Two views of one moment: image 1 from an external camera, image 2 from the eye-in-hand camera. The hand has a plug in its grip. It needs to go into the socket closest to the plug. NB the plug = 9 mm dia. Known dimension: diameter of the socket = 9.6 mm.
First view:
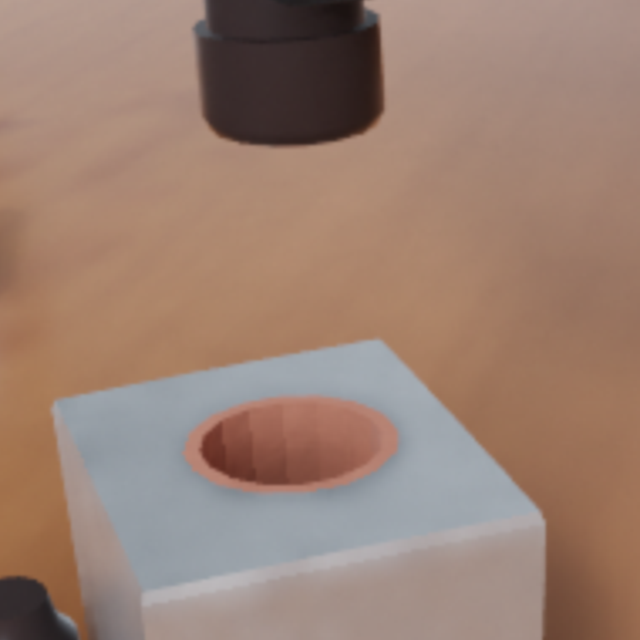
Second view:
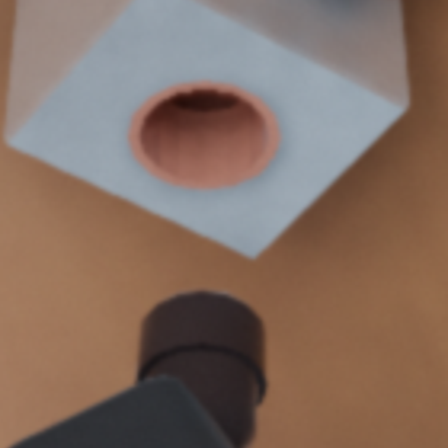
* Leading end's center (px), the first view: [295, 129]

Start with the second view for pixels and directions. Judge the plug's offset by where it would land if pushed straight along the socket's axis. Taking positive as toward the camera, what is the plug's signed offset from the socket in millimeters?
-2.6 mm

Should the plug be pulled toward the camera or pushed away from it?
pulled
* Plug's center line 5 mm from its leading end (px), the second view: [201, 379]
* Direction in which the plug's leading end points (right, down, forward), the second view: [-0.02, -0.69, 0.73]
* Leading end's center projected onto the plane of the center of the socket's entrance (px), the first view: [321, 423]
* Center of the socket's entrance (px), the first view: [291, 441]
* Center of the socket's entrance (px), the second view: [204, 136]

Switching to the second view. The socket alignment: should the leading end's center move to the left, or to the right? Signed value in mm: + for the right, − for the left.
0.0
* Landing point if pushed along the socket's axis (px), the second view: [203, 160]
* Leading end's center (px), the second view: [202, 324]
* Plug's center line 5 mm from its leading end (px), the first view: [287, 33]

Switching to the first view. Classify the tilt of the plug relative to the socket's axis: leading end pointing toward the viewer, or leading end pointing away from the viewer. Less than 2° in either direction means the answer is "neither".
neither

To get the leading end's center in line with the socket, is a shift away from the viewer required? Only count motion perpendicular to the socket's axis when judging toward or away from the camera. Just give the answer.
No

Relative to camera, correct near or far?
Near
